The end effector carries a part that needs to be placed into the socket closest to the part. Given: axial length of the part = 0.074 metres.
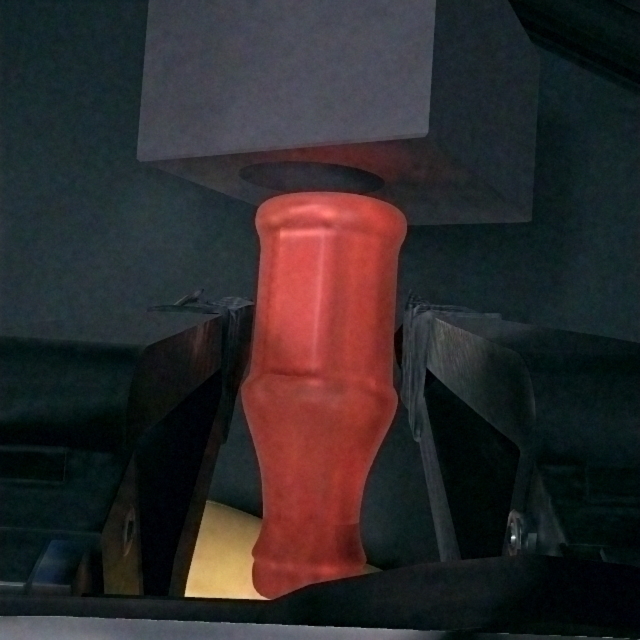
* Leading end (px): (332, 211)
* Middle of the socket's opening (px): (311, 179)
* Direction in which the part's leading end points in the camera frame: [0.06, -0.99, 0.15]

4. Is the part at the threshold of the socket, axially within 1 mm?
No
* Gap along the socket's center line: 8.8 mm
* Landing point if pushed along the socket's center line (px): (334, 168)
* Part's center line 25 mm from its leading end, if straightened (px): (324, 335)
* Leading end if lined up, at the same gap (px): (309, 220)

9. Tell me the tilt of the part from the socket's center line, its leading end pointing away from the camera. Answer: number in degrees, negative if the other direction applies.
6

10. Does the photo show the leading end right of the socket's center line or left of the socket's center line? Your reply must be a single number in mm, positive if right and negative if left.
4.7

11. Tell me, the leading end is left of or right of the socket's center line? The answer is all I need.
Right

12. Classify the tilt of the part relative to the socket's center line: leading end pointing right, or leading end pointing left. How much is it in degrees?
0°

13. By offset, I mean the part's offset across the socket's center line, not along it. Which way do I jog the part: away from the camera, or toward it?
away

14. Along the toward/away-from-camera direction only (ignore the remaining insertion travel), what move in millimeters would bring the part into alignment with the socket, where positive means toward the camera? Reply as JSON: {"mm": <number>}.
{"mm": -11.0}
